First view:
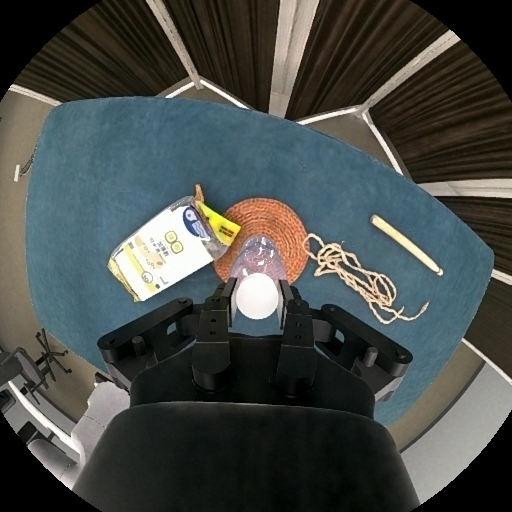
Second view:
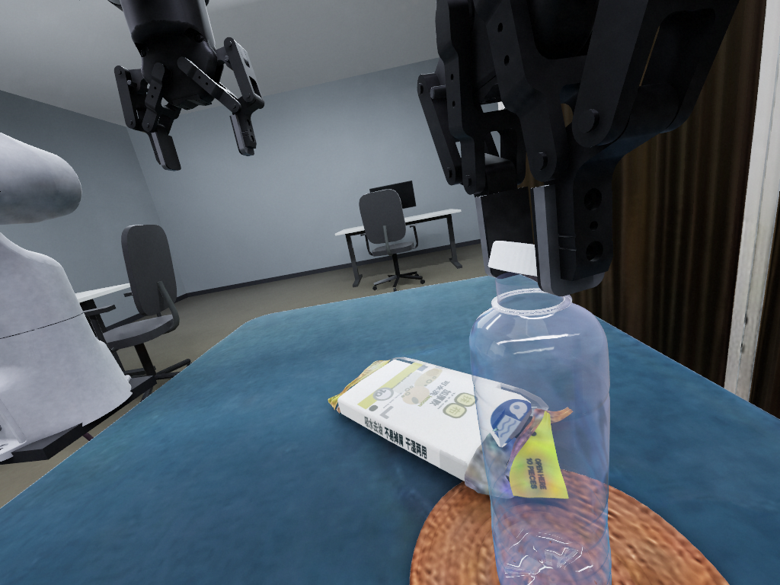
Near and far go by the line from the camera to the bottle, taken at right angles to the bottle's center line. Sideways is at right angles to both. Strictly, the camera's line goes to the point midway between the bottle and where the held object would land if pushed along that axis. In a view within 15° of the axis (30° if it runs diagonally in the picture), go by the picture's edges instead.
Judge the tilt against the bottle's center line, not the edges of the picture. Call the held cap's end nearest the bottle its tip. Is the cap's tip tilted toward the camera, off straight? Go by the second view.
Yes.

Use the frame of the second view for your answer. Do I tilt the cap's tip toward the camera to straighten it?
No.

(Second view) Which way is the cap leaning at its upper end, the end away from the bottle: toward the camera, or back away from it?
Back away from it

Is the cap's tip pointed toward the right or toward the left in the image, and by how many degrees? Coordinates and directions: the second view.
Toward the left, 15.0°

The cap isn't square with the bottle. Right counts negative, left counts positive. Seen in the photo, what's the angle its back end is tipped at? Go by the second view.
-15.0°
